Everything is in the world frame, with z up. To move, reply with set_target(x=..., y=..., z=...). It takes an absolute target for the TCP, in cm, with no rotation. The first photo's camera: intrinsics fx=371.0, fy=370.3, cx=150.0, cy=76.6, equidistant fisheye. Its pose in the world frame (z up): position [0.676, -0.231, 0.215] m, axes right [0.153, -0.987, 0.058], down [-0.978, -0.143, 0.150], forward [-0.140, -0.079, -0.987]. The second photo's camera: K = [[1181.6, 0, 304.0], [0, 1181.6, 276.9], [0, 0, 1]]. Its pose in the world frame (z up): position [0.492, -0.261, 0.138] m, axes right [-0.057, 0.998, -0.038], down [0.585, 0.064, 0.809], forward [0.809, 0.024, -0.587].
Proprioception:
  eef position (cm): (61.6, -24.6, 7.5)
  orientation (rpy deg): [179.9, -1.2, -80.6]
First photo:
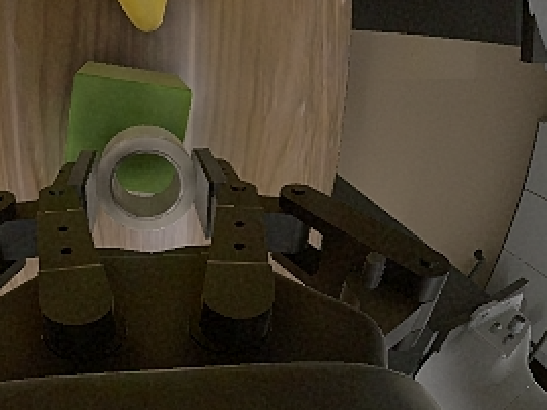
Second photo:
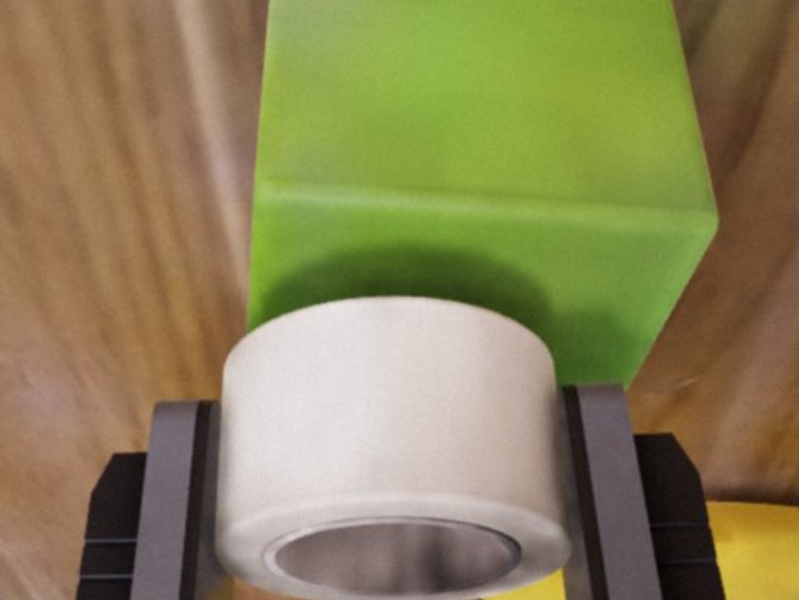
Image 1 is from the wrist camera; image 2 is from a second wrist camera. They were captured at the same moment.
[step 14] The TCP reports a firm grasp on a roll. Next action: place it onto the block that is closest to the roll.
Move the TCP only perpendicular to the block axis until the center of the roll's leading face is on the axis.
set_target(x=62.5, y=-23.6, z=7.5)

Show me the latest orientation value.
[179.9, -1.2, -80.6]
